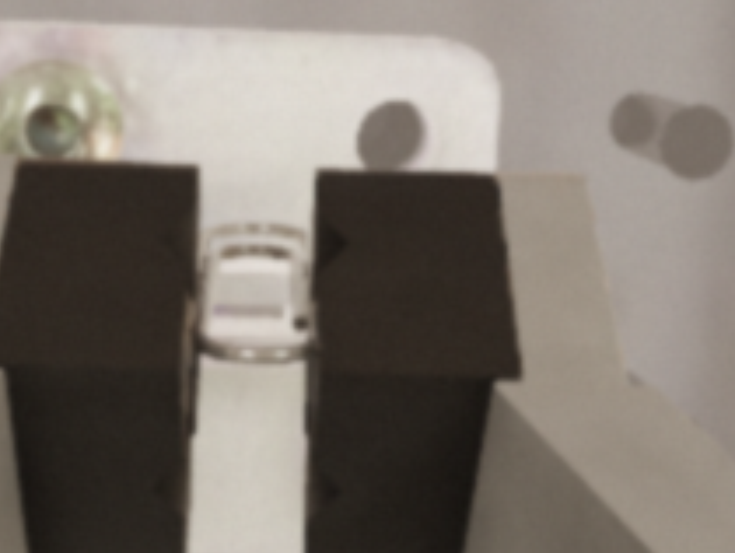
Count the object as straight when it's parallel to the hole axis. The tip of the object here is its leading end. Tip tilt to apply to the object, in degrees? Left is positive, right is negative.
+5°
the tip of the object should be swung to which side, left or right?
left
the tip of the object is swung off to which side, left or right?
right
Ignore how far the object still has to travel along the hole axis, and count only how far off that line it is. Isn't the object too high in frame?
Yes
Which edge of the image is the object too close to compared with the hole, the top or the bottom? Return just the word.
top
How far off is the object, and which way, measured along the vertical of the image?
7.2 mm toward the top
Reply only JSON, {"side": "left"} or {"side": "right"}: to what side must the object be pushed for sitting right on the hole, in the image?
{"side": "left"}
